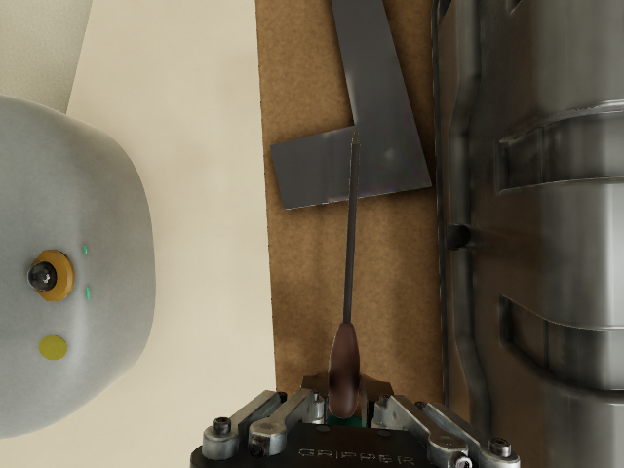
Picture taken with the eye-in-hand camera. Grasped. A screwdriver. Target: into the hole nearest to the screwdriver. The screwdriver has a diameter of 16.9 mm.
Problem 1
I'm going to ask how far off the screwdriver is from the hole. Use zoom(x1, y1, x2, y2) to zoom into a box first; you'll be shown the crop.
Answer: zoom(250, 300, 400, 450)
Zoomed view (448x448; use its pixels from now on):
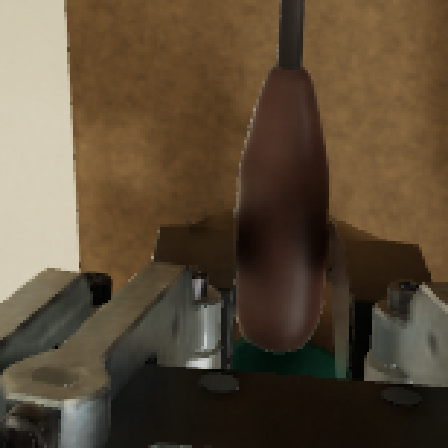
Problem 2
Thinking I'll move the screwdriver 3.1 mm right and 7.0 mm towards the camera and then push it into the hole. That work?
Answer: No. Tilt the screwdriver's rear end 5 degrees right, pivoting on its leading end. Then make that move, and guide it straight in.
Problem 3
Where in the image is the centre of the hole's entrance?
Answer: (288, 372)
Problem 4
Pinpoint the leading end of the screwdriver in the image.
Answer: (275, 339)
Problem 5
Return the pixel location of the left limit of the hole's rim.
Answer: (228, 359)
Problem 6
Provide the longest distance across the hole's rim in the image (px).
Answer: 123 px
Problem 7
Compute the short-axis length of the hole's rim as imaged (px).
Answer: 65 px
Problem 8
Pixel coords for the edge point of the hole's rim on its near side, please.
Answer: (283, 406)
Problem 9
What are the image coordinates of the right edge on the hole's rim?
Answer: (348, 384)
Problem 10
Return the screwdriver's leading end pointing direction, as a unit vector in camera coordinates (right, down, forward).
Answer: [-0.05, 1.00, 0.05]
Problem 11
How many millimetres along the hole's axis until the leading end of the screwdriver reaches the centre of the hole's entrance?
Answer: 1.8 mm
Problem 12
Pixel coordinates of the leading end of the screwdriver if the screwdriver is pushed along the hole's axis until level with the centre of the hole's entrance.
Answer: (274, 348)
